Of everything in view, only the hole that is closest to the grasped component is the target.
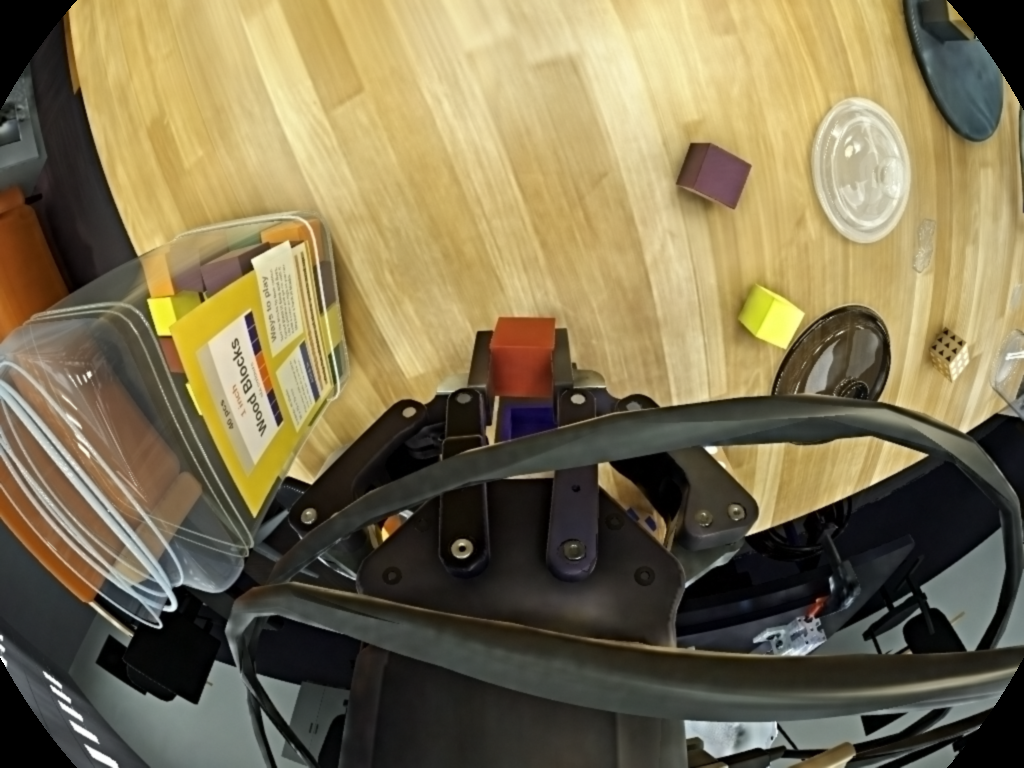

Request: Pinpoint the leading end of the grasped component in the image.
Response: (526, 379)

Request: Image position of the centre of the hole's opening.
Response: (540, 425)

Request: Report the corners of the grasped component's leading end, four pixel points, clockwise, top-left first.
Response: (502, 363), (555, 364), (553, 398), (493, 396)

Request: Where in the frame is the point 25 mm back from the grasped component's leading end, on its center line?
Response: (524, 331)

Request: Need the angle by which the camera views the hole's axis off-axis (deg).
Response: 51°

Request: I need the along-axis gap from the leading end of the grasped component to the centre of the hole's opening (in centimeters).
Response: 2.6 cm

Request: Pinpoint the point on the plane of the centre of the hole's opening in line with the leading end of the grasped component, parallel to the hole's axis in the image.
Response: (528, 425)

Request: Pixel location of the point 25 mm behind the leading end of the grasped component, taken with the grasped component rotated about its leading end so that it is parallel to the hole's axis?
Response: (523, 329)

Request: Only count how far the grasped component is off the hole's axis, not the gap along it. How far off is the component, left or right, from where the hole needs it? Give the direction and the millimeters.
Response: 6 mm left

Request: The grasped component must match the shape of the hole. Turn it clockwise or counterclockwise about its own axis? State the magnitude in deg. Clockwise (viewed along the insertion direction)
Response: Counterclockwise, 5°

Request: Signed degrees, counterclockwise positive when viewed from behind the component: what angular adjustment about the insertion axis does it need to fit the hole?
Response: +5

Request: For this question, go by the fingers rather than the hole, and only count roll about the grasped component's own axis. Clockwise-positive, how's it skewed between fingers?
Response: +5°

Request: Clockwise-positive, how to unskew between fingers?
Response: -5°

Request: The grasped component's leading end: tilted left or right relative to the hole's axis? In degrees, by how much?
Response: 0°

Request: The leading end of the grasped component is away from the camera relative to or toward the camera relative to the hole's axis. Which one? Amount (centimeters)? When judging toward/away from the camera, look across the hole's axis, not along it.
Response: Away, 0.1 cm
